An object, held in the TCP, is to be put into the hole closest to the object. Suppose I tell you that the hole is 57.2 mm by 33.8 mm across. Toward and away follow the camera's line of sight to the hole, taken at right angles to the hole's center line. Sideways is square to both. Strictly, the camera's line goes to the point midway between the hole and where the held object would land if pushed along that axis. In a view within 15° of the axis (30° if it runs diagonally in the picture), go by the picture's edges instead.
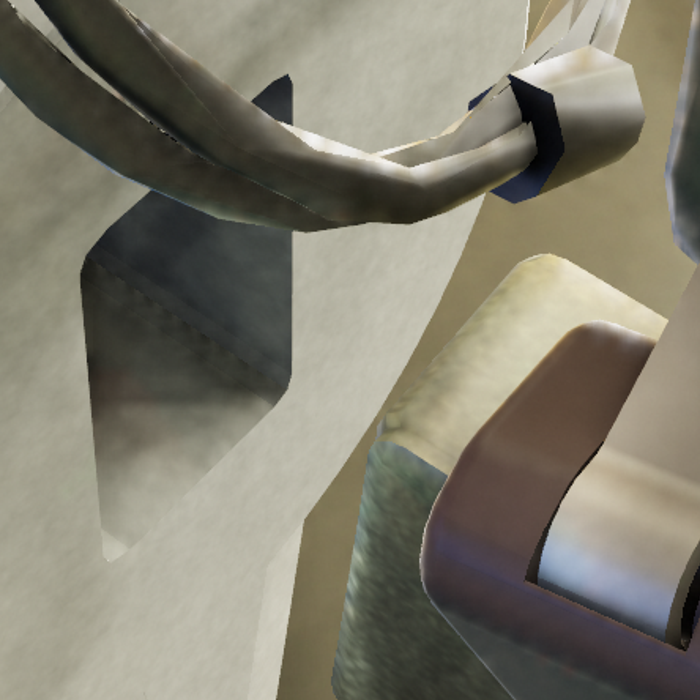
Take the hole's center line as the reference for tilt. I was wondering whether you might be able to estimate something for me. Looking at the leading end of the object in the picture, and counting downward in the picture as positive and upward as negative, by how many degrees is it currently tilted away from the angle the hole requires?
+2°

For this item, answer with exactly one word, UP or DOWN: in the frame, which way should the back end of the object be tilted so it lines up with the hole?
DOWN

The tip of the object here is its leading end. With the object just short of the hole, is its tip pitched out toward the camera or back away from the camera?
Out toward the camera

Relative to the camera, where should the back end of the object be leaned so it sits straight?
Toward the camera

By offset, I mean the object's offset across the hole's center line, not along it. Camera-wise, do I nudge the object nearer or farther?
nearer

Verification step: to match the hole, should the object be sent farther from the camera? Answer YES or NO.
NO
